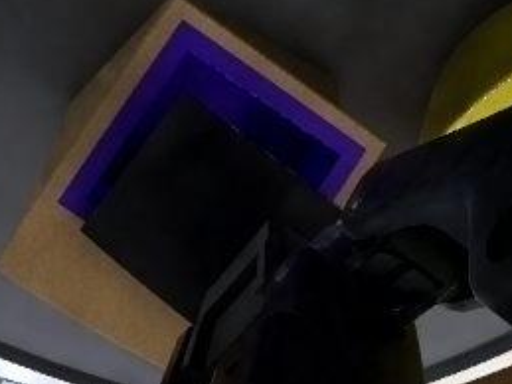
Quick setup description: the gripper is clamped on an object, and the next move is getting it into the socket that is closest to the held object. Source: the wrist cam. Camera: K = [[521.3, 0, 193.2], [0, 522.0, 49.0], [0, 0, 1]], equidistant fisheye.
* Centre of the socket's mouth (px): (215, 179)
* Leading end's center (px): (207, 221)
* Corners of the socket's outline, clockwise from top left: (188, 49), (342, 155), (239, 294), (84, 199)
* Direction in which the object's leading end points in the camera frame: [0.15, 0.06, 0.99]
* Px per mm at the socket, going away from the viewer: 2.9
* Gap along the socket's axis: 10.8 mm
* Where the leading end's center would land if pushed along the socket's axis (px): (204, 210)
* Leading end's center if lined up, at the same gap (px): (219, 188)
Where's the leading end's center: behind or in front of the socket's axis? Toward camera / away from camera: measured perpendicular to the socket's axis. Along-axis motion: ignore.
Behind
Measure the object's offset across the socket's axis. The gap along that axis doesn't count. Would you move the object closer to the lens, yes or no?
Yes
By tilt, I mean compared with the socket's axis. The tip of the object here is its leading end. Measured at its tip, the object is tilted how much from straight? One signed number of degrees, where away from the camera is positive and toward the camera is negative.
+8°
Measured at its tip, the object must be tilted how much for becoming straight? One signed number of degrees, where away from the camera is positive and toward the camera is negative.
-8°
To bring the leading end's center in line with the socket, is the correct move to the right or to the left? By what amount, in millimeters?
Right, 6.6 mm
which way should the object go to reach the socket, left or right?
right
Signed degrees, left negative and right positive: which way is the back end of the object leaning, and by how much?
-10°
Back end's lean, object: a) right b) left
b
